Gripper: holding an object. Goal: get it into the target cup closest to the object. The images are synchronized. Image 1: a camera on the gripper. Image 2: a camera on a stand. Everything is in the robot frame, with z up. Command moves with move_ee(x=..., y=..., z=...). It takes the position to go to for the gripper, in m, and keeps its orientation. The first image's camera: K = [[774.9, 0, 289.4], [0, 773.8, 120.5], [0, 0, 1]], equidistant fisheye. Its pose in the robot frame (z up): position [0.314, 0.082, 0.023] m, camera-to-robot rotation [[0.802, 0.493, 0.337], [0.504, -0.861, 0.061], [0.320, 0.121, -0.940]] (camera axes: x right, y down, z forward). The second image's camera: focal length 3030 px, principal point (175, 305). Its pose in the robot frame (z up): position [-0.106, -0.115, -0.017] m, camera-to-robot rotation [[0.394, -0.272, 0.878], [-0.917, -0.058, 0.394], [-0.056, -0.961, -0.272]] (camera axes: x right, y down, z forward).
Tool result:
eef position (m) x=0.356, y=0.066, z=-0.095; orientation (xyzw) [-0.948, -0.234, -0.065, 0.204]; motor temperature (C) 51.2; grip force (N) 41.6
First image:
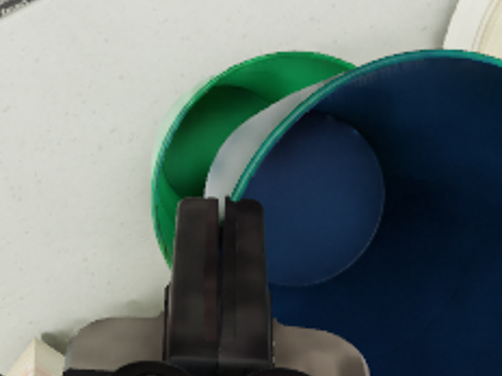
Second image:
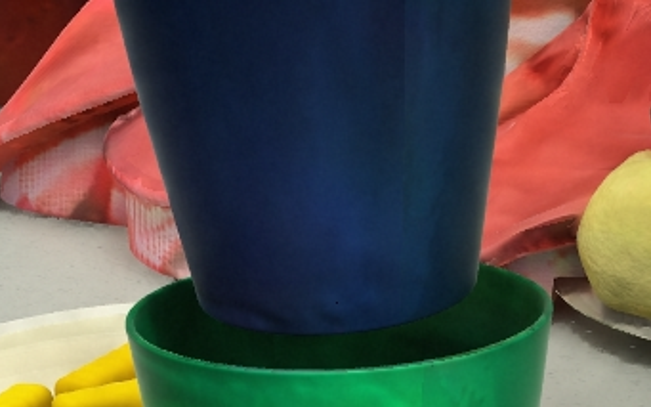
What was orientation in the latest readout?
[-0.948, -0.234, -0.065, 0.204]
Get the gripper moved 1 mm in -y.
move_ee(x=0.356, y=0.065, z=-0.095)
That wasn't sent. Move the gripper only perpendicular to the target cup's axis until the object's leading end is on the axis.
move_ee(x=0.356, y=0.066, z=-0.095)
